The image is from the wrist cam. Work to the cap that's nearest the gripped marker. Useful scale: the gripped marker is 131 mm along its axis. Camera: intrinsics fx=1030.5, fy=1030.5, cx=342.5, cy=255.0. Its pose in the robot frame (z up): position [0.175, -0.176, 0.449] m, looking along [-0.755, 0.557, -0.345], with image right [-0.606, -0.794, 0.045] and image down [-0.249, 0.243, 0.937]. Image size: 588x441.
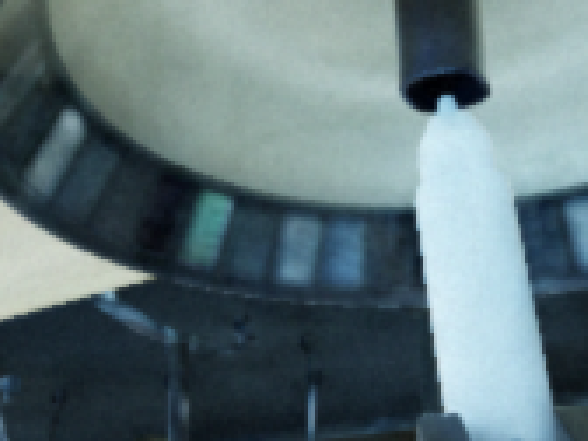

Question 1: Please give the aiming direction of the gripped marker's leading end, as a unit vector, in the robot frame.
[-0.16, 0.15, -0.98]

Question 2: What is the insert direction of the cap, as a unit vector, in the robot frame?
[0.00, 0.00, -1.00]

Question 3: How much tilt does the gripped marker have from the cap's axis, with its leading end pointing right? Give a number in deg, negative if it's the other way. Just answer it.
-3

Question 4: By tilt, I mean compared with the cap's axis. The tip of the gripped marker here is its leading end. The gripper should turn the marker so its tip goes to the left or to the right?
So the tip goes to the right.

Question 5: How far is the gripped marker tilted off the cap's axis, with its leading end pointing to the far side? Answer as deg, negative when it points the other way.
12
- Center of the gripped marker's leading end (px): (446, 98)
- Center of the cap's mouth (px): (445, 91)
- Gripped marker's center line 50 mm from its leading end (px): (481, 311)
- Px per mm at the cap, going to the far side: 2.4
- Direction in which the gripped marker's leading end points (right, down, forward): [-0.07, -0.84, 0.54]
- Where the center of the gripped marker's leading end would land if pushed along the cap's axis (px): (445, 87)
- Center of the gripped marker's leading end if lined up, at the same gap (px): (446, 102)
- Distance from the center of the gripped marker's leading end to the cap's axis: 2 mm
